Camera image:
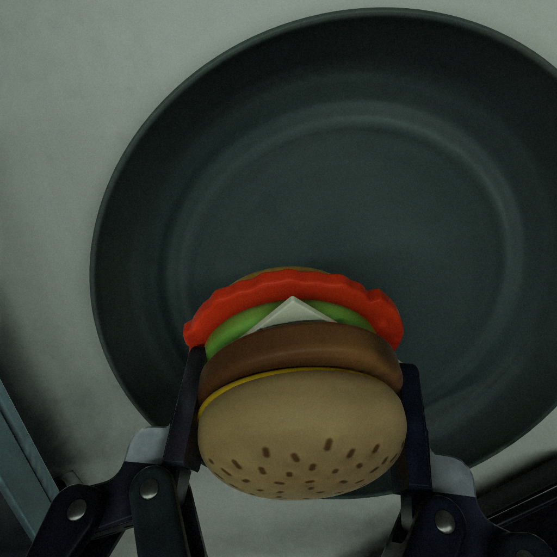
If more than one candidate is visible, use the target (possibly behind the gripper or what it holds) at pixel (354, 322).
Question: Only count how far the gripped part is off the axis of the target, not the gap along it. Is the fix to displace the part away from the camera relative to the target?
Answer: Yes
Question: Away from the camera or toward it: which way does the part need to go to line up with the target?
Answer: away
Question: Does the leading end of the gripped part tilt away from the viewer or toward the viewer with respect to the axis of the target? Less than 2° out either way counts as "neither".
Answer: Toward
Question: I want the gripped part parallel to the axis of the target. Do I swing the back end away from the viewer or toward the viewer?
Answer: Toward
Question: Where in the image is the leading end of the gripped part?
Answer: (286, 313)
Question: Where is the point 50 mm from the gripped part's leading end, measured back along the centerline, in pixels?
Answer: (295, 439)
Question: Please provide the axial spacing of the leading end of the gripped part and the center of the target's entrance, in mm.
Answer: 19.8 mm
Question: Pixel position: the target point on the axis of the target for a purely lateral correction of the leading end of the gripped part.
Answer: (363, 346)
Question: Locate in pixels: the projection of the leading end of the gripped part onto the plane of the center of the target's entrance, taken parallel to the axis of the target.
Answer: (285, 293)
